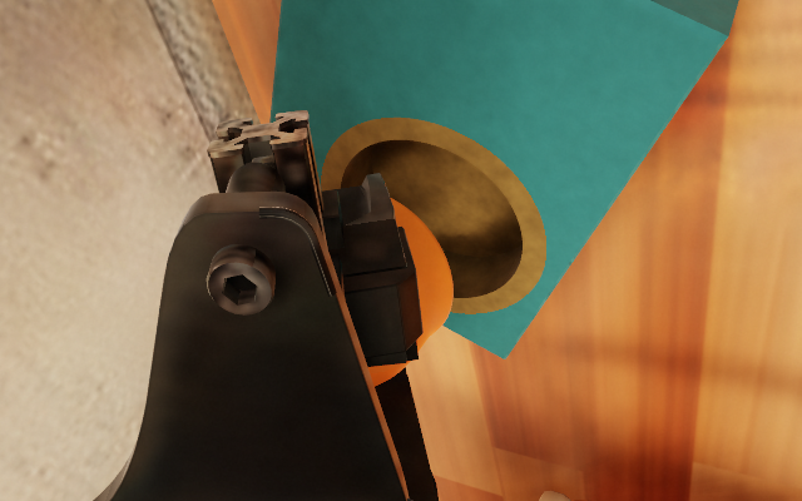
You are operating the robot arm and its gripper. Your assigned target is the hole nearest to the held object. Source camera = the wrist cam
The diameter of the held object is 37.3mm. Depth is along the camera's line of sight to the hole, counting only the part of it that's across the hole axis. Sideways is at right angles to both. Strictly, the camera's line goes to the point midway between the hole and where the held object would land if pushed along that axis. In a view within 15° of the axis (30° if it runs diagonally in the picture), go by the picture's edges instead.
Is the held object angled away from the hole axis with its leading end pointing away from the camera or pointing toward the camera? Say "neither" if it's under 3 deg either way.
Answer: away

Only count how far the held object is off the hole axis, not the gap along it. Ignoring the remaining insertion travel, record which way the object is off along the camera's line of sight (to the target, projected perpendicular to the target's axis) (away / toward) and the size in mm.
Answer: Away, 12 mm

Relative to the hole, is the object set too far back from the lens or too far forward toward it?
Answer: Too far back from the lens, 12 mm.

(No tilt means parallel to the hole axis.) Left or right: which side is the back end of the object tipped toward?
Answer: Left

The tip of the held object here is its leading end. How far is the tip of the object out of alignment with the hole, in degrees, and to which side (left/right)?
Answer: 11 degrees, right

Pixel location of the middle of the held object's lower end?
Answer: [380, 266]

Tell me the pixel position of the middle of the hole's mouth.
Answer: [426, 225]

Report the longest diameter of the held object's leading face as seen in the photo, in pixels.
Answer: 170 px

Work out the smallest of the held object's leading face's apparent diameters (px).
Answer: 117 px

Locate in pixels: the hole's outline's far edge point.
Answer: [392, 274]

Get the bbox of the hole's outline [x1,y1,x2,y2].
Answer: [340, 140, 521, 298]

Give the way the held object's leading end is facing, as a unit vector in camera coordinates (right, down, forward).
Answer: [0.54, -0.45, 0.72]

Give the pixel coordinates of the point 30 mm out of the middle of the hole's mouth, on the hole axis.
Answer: [359, 326]

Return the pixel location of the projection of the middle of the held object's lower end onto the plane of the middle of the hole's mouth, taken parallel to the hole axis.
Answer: [394, 246]

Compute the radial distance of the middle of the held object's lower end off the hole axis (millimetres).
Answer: 12 mm
